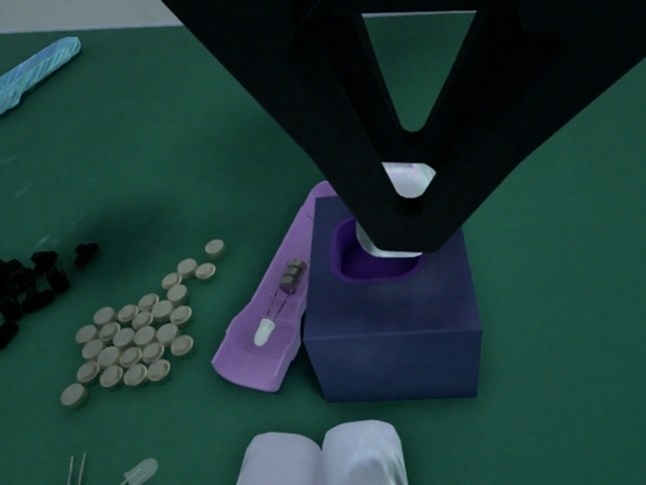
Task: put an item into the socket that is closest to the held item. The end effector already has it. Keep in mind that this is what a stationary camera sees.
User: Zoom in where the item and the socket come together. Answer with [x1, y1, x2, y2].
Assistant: [310, 80, 570, 340]
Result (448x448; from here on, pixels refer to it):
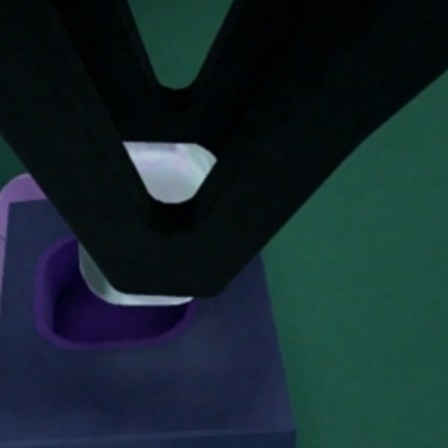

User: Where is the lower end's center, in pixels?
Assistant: (143, 267)

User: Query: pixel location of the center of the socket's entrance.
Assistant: (113, 284)

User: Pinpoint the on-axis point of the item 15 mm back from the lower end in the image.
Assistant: (148, 192)

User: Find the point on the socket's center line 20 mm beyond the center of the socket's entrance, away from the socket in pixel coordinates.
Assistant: (98, 191)

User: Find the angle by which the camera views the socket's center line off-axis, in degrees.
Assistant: 43°

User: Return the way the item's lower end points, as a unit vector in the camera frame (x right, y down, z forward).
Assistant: [0.06, 0.68, 0.73]

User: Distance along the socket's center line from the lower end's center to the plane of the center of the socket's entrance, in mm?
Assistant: 6.8 mm

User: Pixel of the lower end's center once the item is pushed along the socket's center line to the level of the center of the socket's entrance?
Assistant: (147, 297)

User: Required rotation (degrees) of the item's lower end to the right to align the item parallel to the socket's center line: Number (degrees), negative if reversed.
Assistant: 7

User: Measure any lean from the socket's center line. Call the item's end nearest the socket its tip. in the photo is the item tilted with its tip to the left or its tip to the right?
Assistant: left

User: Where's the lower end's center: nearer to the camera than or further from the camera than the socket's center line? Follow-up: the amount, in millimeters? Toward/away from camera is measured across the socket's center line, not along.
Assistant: nearer, 3.7 mm

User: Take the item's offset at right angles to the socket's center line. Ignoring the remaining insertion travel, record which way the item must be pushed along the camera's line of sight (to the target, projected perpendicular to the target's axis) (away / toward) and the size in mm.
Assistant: Away, 3.7 mm

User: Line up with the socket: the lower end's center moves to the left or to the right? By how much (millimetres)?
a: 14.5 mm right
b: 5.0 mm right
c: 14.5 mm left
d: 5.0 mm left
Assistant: d
